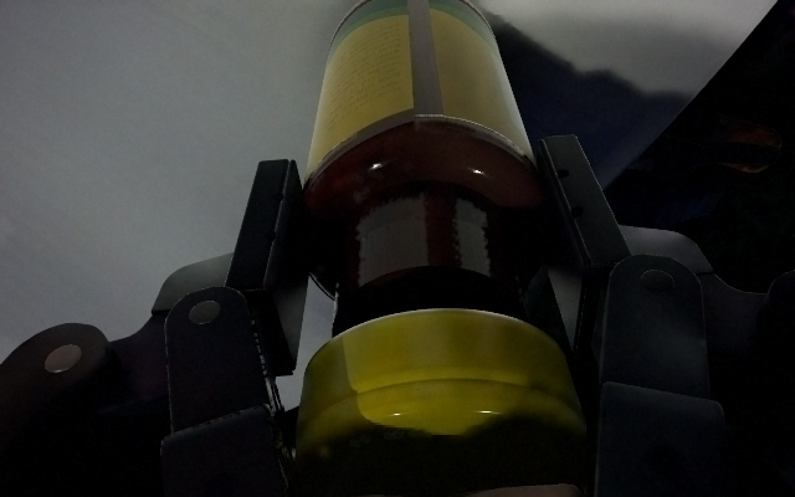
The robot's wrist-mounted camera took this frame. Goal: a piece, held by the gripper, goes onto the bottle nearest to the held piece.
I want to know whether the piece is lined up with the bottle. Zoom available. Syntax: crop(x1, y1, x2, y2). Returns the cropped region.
crop(250, 117, 630, 497)
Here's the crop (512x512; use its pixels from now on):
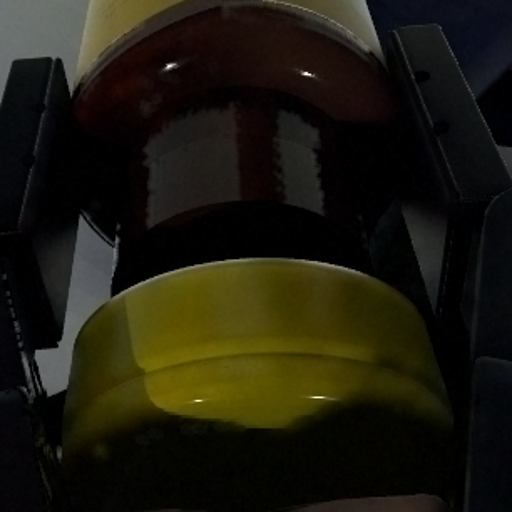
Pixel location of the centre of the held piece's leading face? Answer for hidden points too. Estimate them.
(249, 361)
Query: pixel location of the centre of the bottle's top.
(243, 297)
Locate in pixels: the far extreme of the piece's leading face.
(254, 436)
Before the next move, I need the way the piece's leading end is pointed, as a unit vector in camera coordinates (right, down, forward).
[-0.03, -0.75, 0.67]
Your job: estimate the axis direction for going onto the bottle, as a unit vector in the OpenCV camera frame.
[-0.01, -0.66, 0.75]
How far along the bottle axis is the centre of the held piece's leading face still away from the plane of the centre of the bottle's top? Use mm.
10.0 mm
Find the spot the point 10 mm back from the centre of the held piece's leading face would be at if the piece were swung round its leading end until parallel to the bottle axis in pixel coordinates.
(255, 442)
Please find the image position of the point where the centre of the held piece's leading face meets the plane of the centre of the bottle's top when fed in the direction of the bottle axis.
(244, 293)
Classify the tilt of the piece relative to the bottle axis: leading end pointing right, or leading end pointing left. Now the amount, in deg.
0 degrees
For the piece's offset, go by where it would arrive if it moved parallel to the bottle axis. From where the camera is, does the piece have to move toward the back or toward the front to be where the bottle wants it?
back
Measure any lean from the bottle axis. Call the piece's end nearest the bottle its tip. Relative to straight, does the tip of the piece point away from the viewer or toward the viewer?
toward
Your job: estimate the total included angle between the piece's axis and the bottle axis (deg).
7
